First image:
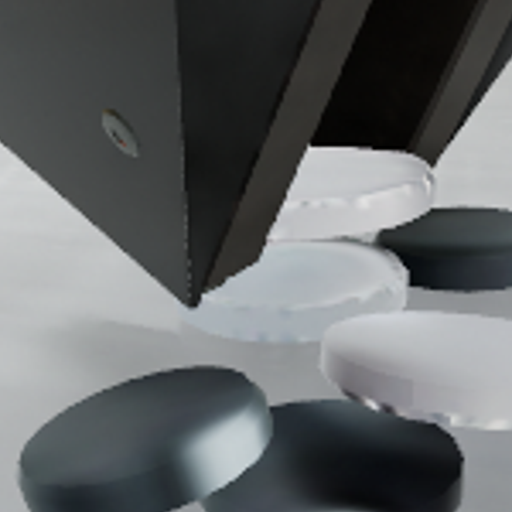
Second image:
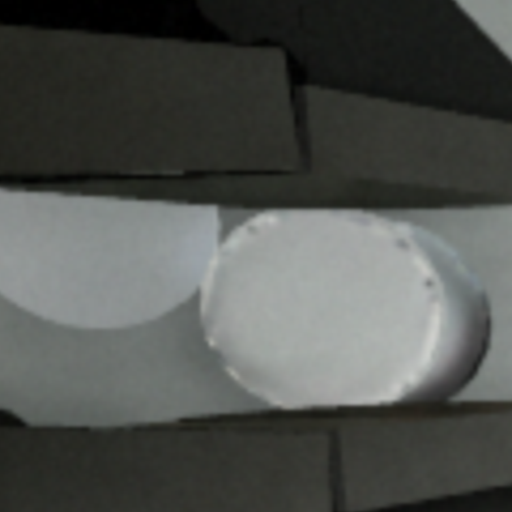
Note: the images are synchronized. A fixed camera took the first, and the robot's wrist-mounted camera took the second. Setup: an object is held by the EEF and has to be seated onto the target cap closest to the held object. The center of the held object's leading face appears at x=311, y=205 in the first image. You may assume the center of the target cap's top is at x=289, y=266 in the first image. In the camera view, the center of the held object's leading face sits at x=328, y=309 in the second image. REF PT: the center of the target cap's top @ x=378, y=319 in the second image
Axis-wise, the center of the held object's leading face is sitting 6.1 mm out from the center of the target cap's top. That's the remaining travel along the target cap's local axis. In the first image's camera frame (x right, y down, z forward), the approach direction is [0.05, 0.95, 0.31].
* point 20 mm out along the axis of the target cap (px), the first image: x=281, y=23
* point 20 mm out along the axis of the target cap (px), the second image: x=352, y=326

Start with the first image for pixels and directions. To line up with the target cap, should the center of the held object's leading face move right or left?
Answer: left
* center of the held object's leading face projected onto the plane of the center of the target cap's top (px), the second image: x=337, y=308

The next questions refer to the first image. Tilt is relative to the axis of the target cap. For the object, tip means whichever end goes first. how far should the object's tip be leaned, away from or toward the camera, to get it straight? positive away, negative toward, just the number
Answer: +2.5°

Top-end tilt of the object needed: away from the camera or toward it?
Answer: The top end needs tilting 2.5° toward the camera.
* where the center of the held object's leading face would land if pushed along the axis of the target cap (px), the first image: x=313, y=278

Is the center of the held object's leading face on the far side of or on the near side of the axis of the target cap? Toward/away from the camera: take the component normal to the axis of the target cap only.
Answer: near side

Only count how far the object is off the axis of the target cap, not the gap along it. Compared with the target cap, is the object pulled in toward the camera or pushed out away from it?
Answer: Pulled in

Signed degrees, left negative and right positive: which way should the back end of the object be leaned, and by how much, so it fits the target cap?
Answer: +2.4°

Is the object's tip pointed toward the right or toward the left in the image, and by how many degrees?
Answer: Toward the right, 2.4°
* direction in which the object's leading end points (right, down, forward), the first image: [0.09, 0.96, 0.27]
